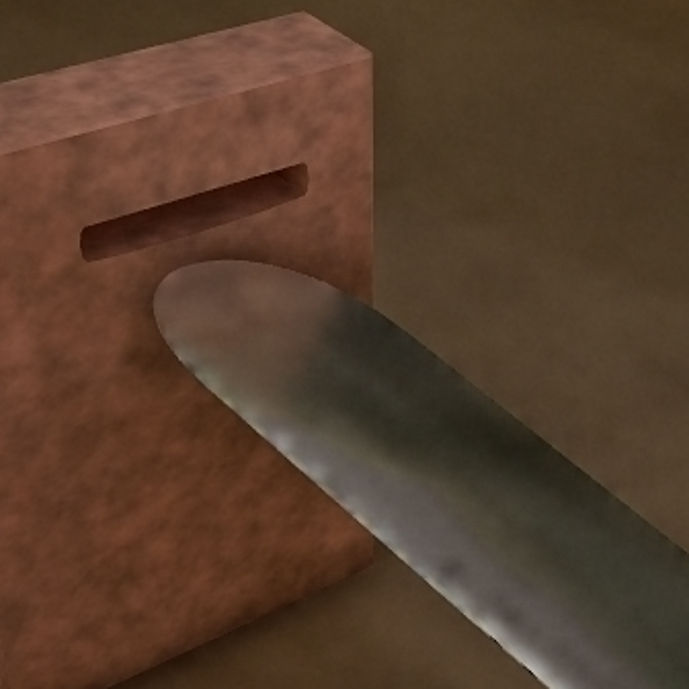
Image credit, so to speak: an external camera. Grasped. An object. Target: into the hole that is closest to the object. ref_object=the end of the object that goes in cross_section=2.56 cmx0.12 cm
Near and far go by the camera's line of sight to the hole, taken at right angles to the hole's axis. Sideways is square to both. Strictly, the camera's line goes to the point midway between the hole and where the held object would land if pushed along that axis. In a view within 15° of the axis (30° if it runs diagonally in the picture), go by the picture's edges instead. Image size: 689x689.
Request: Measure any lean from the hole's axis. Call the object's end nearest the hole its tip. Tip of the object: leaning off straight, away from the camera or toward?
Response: Toward
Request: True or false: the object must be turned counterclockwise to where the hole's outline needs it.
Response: True
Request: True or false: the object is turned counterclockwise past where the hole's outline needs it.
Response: False
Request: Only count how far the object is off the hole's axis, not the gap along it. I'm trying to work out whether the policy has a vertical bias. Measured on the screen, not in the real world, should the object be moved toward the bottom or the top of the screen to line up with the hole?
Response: Top
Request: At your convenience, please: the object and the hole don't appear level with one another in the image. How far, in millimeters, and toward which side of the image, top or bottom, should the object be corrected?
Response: Toward the top, 5 mm
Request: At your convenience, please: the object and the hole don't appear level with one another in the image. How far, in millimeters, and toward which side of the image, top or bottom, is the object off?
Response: Toward the bottom, 5 mm
